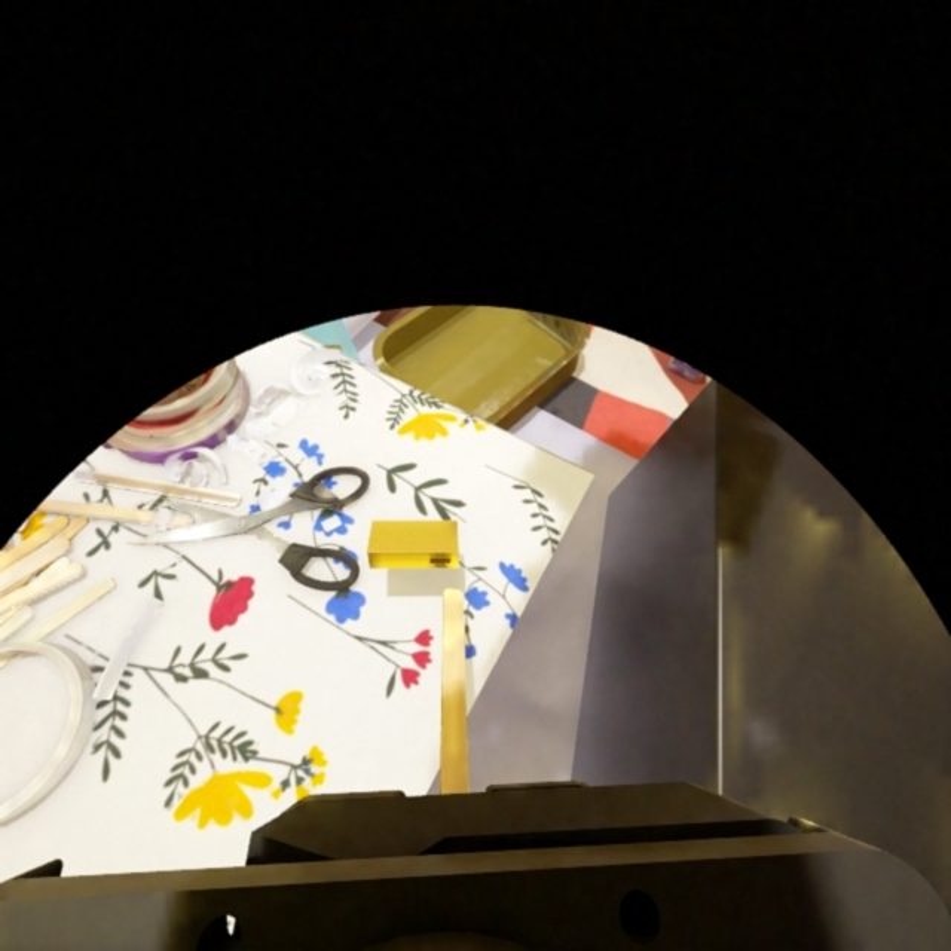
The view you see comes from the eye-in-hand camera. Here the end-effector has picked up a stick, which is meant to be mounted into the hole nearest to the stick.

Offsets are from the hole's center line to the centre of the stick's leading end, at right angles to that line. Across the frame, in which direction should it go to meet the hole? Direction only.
left

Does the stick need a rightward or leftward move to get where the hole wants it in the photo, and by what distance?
Leftward, 6 mm

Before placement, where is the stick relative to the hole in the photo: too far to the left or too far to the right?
It's too far to the right.

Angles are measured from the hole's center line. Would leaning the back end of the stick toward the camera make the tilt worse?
Yes
